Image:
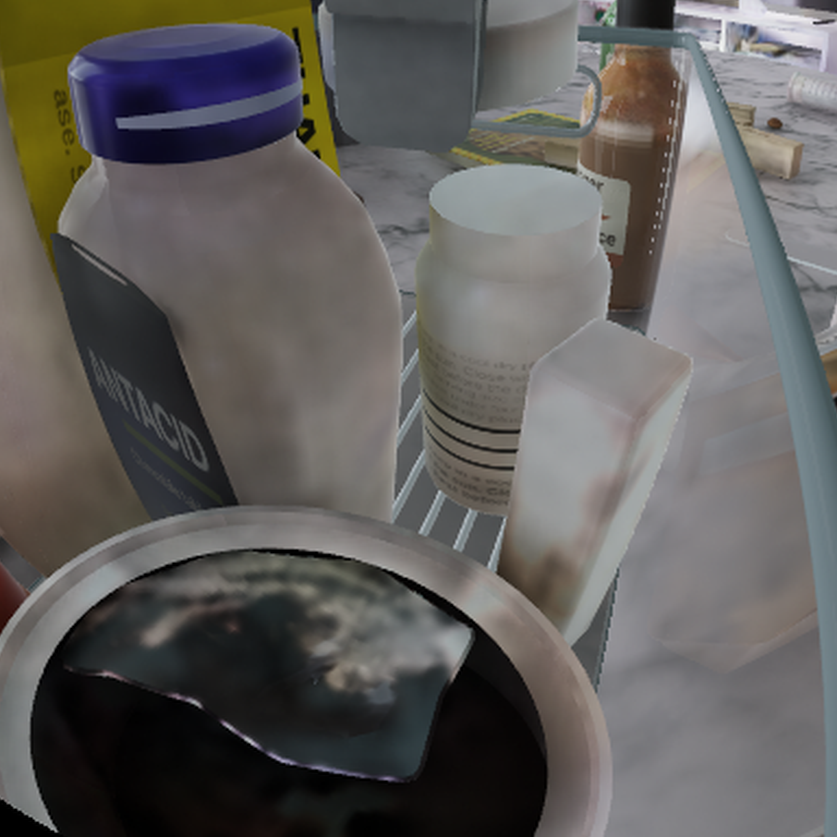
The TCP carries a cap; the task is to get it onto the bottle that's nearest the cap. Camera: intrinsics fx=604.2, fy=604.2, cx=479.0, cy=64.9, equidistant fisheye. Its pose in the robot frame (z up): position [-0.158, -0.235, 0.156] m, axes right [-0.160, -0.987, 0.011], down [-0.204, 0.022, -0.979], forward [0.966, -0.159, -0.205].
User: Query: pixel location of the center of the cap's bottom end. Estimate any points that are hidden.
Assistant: [450, 63]

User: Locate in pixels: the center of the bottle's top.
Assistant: [516, 194]

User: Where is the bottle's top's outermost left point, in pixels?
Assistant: [429, 193]

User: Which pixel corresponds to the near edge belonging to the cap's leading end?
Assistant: [440, 114]

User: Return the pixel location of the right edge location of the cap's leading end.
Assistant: [575, 62]

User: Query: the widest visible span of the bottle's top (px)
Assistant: 174

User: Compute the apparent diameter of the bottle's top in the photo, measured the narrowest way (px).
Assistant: 71

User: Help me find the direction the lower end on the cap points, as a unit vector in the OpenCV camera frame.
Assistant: [0.02, 0.94, 0.33]

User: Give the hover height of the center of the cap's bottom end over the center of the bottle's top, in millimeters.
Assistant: 35.7

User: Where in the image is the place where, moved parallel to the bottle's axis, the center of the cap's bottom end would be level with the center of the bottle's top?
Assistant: [450, 235]

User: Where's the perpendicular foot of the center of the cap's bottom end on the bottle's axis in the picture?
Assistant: [520, 45]

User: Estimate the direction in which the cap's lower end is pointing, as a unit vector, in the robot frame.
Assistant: [0.12, -0.05, -0.99]

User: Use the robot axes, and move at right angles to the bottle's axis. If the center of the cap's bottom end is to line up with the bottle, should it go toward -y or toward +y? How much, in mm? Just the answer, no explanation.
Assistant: 17.6 mm -y

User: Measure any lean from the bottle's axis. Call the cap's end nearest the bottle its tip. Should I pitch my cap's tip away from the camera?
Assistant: No.

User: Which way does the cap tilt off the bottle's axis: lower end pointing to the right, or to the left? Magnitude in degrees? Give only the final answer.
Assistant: 2° right

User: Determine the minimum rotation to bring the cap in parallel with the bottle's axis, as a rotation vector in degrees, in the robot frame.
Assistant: [3, 7, 0]

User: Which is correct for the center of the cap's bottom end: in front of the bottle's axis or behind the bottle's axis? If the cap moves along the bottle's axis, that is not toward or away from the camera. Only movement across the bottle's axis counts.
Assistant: In front

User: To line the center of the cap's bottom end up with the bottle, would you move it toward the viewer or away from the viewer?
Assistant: Away

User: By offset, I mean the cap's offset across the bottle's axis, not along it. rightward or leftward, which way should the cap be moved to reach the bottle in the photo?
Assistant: rightward

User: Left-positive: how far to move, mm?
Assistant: -14.1 mm
